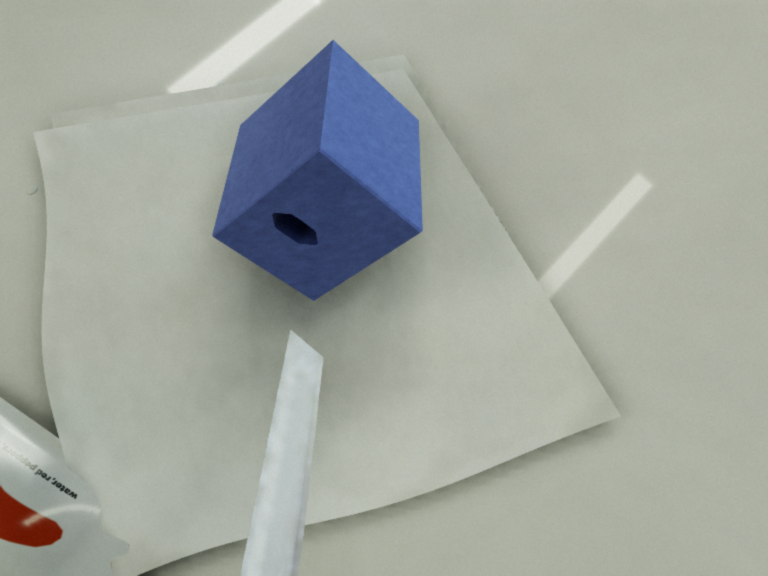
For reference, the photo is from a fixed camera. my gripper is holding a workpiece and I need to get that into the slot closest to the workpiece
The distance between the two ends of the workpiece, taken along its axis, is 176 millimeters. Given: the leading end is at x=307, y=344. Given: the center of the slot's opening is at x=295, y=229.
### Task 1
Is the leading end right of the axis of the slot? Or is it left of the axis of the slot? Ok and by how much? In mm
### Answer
5.1 mm right

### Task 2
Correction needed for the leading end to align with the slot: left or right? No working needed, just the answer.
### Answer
left

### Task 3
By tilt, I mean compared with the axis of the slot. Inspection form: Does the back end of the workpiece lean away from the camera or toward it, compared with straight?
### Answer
The back end leans 21° toward the camera.

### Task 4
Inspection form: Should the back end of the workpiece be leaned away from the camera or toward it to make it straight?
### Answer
The back end should be leaned 21° away from the camera.

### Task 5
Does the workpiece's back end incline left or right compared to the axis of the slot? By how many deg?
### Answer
2 degrees left

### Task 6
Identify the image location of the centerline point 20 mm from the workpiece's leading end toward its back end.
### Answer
x=296, y=411

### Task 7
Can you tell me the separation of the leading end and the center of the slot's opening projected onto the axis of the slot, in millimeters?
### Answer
30.4

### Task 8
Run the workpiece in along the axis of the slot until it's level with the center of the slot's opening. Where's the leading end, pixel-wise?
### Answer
x=319, y=230
